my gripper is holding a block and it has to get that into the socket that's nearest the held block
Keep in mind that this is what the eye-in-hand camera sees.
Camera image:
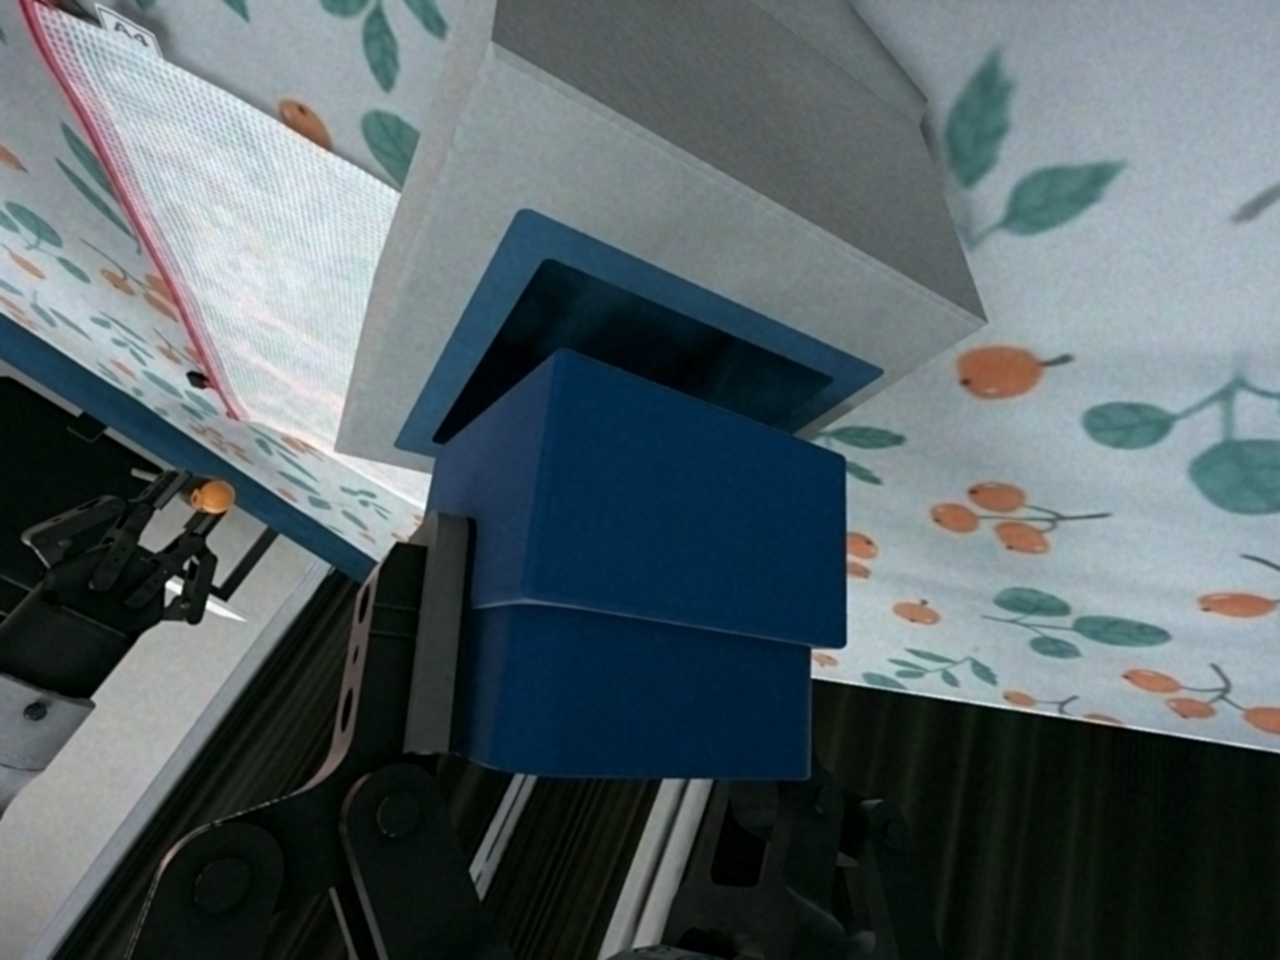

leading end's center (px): [627, 451]
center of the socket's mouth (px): [620, 412]
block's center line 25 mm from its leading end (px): [615, 569]
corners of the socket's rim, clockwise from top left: [545, 255], [837, 379], [663, 501], [429, 441]
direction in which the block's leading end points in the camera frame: [0.09, -0.95, 0.30]
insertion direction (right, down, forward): [-0.02, -0.88, 0.47]
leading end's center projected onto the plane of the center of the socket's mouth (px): [627, 414]
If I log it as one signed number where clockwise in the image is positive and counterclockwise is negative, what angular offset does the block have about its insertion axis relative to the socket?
2.1°
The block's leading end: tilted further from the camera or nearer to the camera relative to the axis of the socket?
nearer
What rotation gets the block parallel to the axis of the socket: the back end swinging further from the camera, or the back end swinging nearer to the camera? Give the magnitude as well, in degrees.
10.2° nearer
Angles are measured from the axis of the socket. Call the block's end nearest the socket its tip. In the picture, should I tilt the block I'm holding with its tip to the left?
Yes
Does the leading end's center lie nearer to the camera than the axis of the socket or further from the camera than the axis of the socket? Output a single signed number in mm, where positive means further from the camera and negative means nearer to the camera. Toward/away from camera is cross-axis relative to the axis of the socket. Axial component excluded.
0.7
